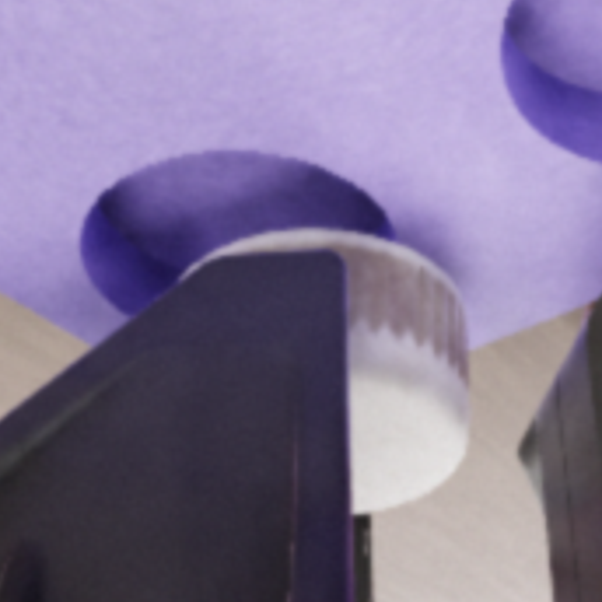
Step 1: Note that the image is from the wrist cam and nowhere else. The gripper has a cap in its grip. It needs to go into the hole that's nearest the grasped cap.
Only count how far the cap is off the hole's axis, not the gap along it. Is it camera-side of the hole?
No.

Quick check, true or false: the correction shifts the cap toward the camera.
True

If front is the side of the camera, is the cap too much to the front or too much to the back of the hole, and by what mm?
Too much to the back, 7.0 mm.

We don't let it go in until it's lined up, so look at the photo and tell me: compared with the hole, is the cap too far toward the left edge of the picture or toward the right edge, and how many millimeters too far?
Toward the right edge, 7.7 mm

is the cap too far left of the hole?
no

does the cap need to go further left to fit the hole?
yes
